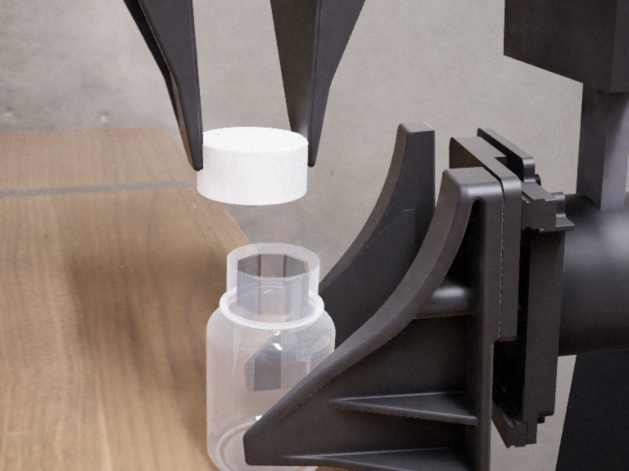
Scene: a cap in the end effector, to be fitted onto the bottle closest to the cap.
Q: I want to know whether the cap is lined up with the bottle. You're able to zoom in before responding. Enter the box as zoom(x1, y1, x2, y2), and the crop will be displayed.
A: zoom(140, 110, 370, 340)
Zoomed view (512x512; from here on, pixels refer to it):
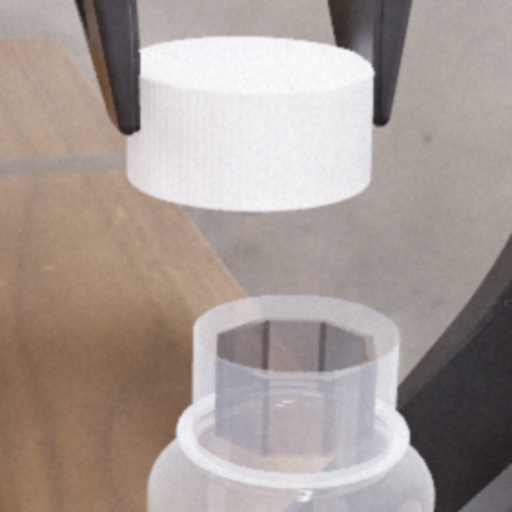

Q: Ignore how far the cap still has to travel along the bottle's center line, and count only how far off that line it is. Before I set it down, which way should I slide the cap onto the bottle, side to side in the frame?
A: Right

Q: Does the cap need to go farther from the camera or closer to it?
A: Closer to the camera, by 7.3 mm.
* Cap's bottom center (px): x=249, y=175
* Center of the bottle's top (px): x=295, y=346
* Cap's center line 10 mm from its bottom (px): x=250, y=112
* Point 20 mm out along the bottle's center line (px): x=298, y=224

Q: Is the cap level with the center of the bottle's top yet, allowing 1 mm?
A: No
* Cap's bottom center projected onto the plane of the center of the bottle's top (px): x=247, y=328
